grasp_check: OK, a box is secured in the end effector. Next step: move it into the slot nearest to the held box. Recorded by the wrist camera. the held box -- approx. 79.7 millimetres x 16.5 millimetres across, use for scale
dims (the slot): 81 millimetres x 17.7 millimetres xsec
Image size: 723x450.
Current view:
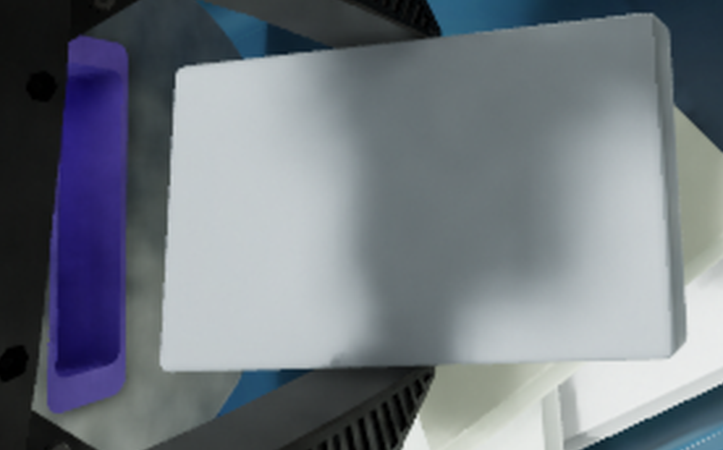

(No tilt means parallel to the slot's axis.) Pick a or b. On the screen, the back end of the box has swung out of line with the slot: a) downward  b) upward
a
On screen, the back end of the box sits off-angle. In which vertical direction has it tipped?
Down
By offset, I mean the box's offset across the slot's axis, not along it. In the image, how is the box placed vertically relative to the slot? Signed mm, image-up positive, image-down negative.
-3.4 mm
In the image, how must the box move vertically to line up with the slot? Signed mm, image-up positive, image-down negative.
+3.4 mm
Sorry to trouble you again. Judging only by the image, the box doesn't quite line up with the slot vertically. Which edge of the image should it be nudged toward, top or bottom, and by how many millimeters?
Top, 3.4 mm
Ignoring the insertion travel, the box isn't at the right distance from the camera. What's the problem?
It's too far from the camera.
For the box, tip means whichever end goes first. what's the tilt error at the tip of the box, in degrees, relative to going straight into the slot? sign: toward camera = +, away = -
-6°
